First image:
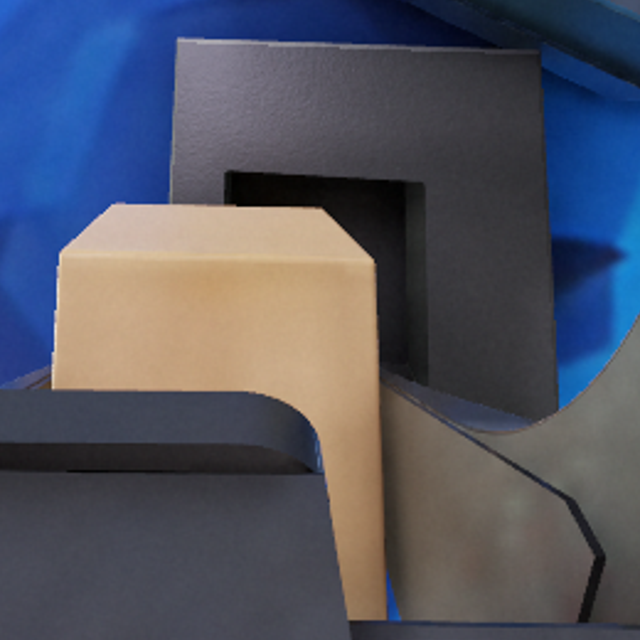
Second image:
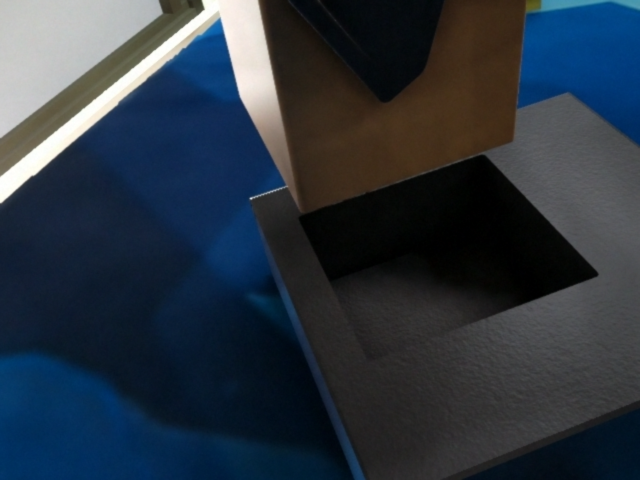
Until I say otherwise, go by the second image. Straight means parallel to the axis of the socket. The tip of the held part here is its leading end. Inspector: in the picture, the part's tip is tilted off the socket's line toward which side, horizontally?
Left

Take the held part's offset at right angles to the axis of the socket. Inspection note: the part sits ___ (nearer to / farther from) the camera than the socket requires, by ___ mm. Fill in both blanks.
Farther from, 26.6 mm

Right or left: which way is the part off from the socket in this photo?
It's off to the left.

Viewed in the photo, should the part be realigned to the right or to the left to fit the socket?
Right

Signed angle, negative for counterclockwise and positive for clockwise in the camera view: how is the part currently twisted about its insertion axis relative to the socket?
-1.6°

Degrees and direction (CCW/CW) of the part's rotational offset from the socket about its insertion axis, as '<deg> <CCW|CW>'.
1.6 CCW

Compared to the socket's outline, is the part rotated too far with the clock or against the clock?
against

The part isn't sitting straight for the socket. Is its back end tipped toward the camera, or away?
Toward

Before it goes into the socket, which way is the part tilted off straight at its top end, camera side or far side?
Camera side

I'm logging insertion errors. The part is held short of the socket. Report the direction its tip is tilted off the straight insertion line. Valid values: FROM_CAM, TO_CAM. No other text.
FROM_CAM
